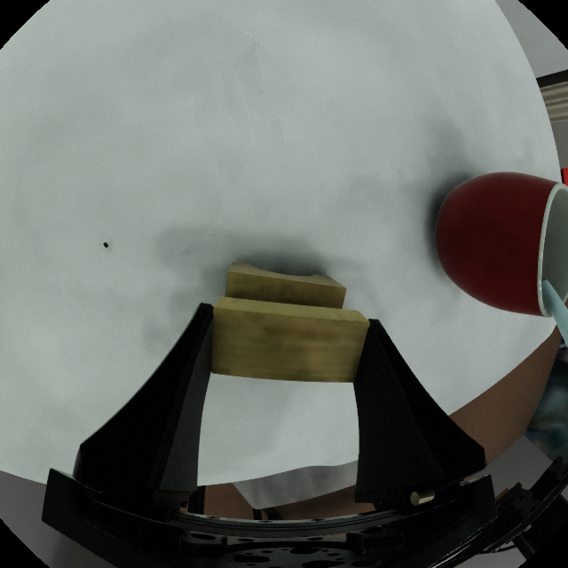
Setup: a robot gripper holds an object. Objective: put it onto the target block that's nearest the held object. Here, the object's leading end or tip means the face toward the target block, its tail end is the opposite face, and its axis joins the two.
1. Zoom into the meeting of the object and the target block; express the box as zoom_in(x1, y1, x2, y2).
zoom_in(220, 180, 490, 450)
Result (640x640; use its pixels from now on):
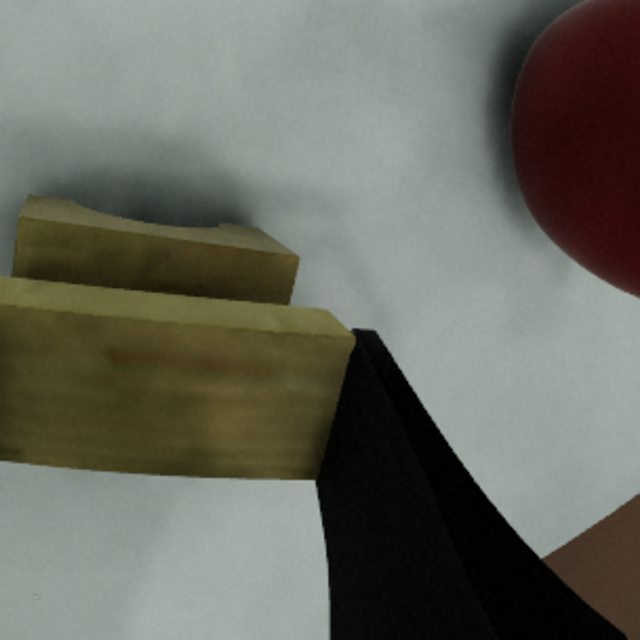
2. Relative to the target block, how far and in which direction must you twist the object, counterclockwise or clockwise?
Twist it 3° clockwise.
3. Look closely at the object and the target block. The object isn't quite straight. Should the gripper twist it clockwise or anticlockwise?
clockwise
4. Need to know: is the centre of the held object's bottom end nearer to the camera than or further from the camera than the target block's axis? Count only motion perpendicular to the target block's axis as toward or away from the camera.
Further
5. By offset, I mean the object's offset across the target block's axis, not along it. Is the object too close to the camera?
No.
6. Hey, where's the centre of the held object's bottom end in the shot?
(158, 367)
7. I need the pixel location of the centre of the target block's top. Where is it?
(154, 305)
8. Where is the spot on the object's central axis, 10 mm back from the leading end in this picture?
(164, 392)
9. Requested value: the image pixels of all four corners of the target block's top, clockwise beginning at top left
(17, 214), (303, 255), (271, 380), (1, 353)
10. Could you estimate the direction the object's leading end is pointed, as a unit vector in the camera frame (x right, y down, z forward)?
[-0.08, -0.24, 0.97]
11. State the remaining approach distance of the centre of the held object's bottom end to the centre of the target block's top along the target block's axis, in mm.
16.8 mm
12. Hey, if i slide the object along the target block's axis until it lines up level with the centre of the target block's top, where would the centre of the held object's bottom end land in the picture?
(146, 332)
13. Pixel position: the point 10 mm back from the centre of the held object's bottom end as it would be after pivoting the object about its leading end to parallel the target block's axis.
(168, 392)
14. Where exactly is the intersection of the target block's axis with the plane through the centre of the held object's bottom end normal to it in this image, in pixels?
(168, 336)
